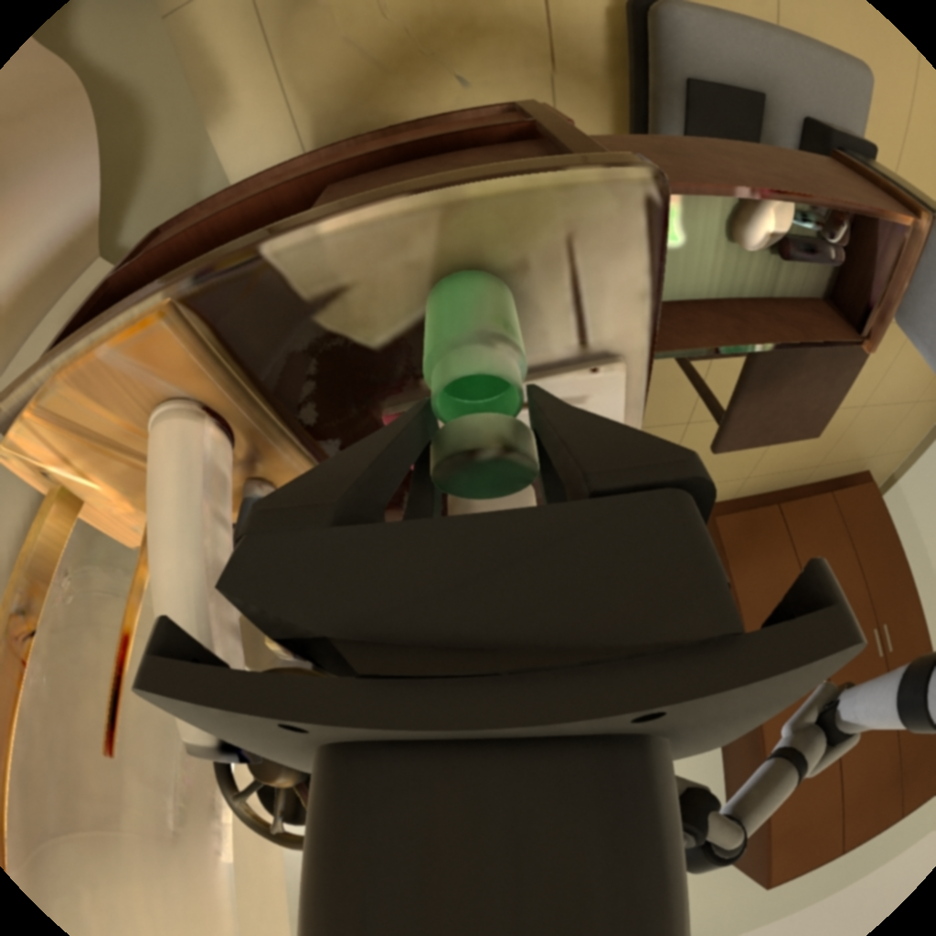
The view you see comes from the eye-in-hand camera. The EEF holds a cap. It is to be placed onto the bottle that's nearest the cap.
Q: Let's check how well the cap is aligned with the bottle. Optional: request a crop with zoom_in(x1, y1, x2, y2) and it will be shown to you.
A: zoom_in(400, 340, 570, 510)
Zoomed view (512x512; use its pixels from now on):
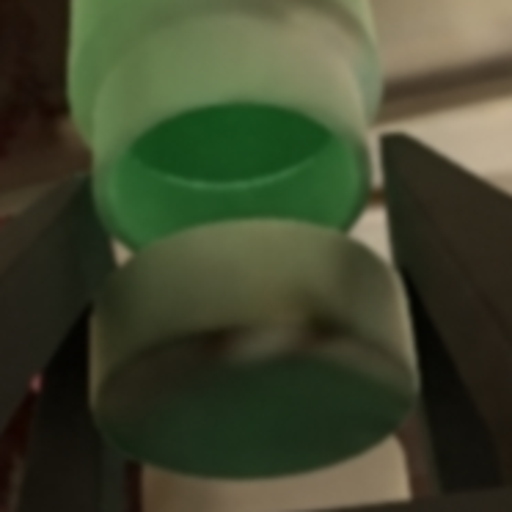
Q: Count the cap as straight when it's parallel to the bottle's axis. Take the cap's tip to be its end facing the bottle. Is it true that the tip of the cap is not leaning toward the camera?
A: No
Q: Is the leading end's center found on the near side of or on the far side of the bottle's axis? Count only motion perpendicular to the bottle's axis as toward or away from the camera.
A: far side
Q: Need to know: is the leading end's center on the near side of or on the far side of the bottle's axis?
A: far side
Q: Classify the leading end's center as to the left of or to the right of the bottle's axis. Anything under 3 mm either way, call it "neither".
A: neither
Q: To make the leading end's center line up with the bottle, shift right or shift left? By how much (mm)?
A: 0.5 mm left
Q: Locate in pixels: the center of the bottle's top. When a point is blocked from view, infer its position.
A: [234, 195]
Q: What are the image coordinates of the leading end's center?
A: [248, 310]
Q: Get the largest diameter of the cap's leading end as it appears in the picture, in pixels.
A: 312
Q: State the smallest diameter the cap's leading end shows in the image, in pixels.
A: 171
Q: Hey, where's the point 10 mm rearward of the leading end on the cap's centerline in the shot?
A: [255, 403]
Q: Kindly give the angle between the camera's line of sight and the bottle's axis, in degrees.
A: 47.7
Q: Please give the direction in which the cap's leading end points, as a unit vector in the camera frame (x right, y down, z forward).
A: [-0.04, -0.87, 0.50]
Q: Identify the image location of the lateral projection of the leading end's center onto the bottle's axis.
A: [236, 224]
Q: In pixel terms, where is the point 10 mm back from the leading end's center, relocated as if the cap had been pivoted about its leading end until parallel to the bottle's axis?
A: [255, 399]
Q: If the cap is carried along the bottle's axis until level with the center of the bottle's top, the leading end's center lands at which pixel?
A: [246, 282]
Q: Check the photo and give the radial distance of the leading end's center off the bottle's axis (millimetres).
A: 12.5
